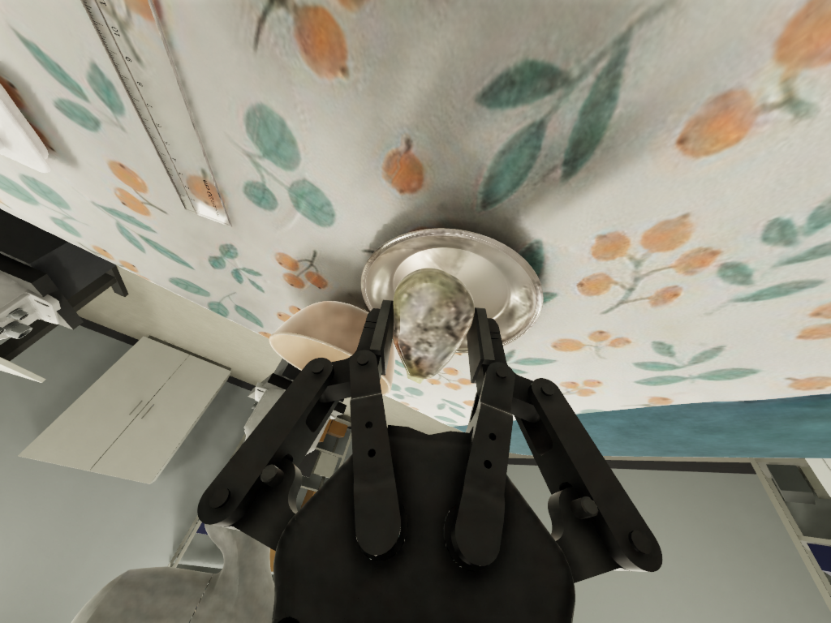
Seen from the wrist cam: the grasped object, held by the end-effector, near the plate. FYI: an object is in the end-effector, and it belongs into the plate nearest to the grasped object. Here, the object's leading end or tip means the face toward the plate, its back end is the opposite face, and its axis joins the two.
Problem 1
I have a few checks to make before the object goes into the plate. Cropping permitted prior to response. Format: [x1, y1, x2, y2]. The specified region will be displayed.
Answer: [190, 40, 630, 480]
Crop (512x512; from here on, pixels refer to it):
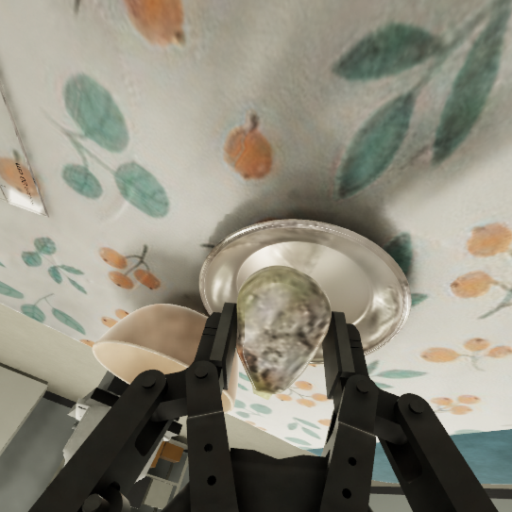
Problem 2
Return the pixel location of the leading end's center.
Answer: (280, 333)
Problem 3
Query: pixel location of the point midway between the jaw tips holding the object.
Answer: (281, 326)
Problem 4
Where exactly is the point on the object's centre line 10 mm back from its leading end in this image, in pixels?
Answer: (279, 346)
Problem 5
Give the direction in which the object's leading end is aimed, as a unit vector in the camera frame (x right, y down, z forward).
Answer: [0.06, -0.61, 0.79]
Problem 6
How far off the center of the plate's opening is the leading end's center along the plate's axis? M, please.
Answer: 0.0415 m
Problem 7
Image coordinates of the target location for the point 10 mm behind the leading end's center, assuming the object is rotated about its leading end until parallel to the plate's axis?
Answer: (276, 348)
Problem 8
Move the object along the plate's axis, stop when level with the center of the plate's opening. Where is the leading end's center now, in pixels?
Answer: (291, 279)
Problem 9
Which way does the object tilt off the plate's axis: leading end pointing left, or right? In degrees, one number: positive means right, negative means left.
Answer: -7
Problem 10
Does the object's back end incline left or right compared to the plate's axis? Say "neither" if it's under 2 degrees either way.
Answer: right
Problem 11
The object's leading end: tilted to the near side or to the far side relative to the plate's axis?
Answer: far side
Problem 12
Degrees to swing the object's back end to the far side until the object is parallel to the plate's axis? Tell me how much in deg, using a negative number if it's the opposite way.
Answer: 14
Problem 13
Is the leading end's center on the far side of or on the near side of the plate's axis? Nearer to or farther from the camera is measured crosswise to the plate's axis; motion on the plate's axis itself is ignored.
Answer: near side
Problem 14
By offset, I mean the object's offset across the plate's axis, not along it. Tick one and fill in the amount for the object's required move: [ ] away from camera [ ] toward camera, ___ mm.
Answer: Away from camera, 29.1 mm
